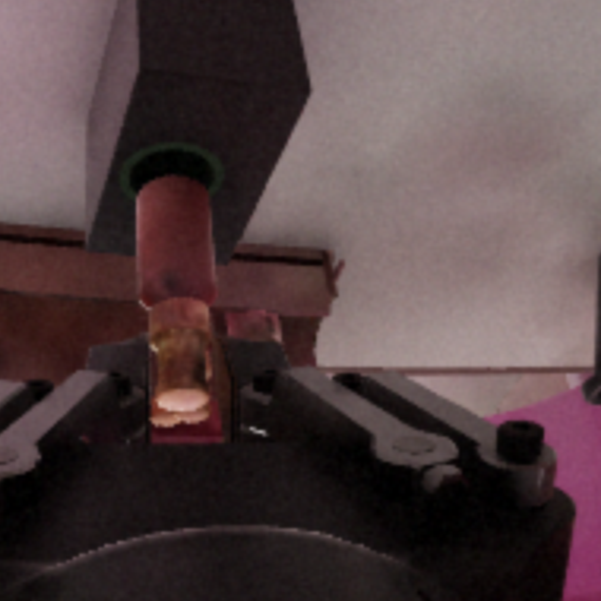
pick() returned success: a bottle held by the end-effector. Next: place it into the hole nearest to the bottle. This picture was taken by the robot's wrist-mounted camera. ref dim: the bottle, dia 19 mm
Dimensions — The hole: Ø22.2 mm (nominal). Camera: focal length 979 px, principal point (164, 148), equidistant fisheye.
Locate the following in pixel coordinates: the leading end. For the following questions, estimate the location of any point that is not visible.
(172, 194)
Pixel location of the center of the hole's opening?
(171, 177)
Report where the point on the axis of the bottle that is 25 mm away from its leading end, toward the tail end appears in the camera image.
(177, 277)
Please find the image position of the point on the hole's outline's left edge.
(128, 180)
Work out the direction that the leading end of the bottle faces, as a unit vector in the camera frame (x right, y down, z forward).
[-0.04, -0.78, 0.62]
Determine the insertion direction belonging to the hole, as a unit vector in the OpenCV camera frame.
[-0.04, -0.75, 0.66]
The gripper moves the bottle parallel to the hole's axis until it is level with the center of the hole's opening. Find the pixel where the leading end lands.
(171, 182)
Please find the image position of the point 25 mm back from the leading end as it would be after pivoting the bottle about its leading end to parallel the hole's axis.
(177, 274)
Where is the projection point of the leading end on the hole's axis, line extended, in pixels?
(172, 189)
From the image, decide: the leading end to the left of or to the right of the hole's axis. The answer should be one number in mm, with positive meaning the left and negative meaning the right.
0.0
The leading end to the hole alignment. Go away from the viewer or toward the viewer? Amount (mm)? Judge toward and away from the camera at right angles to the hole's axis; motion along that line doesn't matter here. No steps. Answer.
2.0 mm toward
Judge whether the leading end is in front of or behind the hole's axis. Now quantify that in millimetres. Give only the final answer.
2.0 mm behind
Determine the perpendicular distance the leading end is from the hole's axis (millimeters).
2.0
